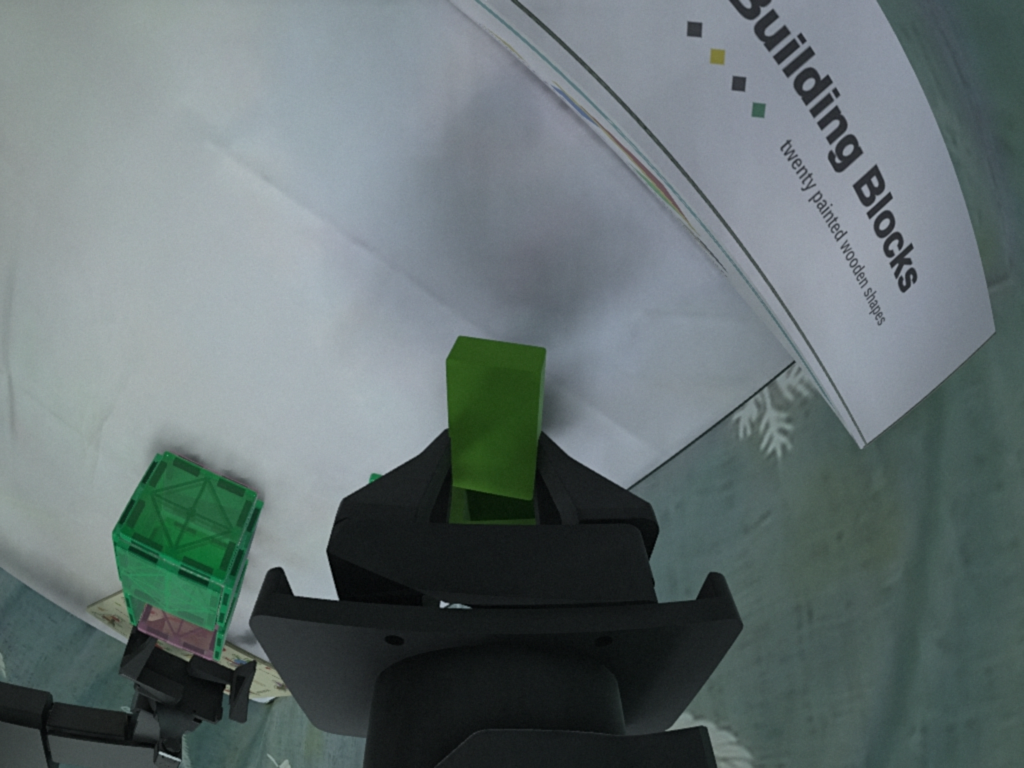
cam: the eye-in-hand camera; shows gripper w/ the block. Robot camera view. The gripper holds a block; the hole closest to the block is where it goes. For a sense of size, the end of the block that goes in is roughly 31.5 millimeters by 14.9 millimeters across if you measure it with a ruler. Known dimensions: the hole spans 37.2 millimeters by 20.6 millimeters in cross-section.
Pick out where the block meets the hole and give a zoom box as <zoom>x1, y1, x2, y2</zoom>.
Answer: <zoom>320, 290, 640, 610</zoom>
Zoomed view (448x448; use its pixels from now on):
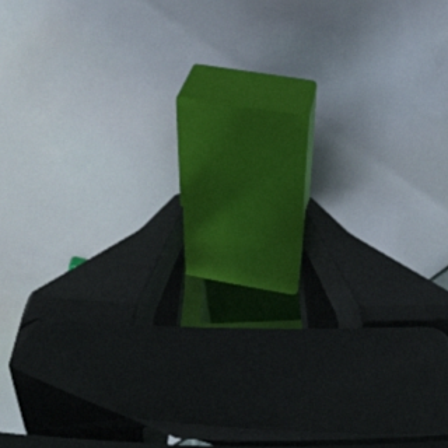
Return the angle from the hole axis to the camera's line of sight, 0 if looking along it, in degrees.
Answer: 40 deg
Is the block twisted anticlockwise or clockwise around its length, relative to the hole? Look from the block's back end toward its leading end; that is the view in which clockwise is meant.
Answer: Clockwise
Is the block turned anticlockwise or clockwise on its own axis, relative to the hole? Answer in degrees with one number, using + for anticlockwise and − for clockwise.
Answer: -11
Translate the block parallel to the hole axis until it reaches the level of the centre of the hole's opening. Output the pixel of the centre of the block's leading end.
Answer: [250, 320]
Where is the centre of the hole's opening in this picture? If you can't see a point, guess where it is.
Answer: [261, 295]
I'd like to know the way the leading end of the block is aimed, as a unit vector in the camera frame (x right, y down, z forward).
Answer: [-0.07, 0.79, 0.61]
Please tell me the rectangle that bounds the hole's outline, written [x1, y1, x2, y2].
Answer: [199, 267, 325, 323]
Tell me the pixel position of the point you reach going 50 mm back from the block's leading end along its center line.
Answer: [256, 118]
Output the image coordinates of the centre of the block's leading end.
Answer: [245, 265]
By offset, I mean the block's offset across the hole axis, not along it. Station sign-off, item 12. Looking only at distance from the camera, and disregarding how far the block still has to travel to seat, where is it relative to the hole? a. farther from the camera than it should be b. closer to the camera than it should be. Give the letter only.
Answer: b
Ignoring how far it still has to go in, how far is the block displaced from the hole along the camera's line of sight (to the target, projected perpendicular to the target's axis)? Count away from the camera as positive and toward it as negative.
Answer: -9 mm
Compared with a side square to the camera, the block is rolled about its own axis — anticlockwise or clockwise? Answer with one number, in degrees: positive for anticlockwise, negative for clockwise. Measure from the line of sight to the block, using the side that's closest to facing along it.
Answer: -8
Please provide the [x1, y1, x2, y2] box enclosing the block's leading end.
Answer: [183, 236, 304, 296]
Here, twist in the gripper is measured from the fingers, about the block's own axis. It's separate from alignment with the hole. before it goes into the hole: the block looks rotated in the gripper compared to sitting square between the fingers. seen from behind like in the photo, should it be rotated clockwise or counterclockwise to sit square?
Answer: counterclockwise
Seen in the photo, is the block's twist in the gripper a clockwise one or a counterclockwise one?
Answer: It's a clockwise twist.
